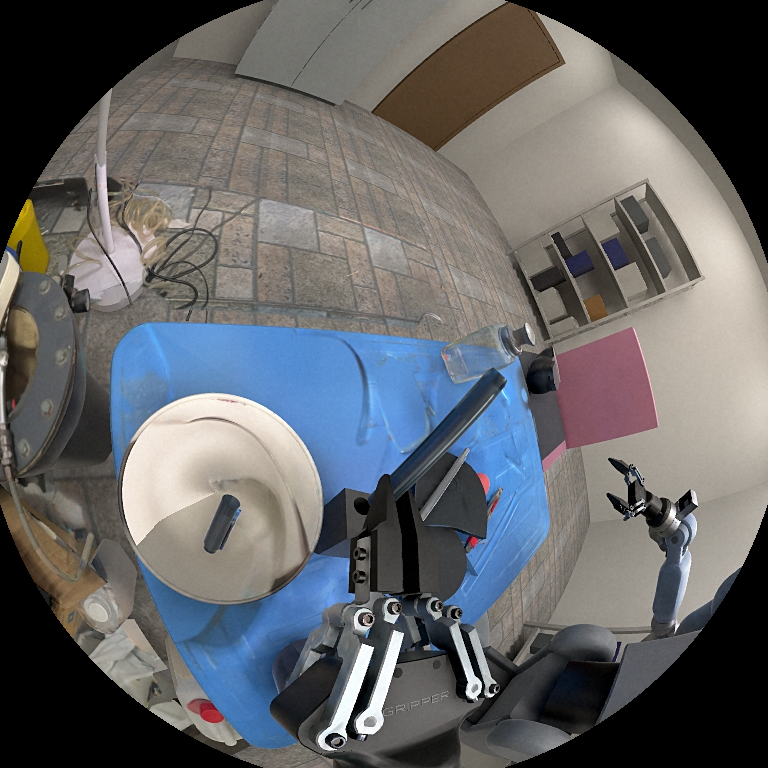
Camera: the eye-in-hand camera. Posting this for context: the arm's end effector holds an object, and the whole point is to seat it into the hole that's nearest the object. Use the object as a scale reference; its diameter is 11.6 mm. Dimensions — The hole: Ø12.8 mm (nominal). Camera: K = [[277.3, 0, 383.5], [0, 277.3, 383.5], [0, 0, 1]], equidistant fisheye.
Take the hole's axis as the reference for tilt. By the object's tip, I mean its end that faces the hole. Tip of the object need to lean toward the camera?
No
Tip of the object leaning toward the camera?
Yes
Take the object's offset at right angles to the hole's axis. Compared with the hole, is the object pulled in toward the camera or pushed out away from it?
Pulled in
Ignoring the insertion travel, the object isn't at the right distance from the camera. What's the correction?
Move it farther from the camera.
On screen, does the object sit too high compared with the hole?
No
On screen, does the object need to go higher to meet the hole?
Yes
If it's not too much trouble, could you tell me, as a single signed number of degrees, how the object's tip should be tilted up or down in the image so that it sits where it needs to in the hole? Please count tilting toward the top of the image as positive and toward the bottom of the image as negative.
+5.8°
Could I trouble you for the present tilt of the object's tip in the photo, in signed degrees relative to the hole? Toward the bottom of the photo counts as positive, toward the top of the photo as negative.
+5.8°
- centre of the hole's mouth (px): [362, 506]
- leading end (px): [376, 503]
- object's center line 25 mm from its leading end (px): [406, 475]
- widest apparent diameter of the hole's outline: 20 px
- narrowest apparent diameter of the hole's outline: 15 px
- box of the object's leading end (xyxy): [367, 494, 385, 512]
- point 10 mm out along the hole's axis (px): [370, 500]
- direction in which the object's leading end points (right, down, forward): [-0.60, 0.75, 0.28]
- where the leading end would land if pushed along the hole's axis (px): [351, 521]
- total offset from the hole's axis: 14.7 mm
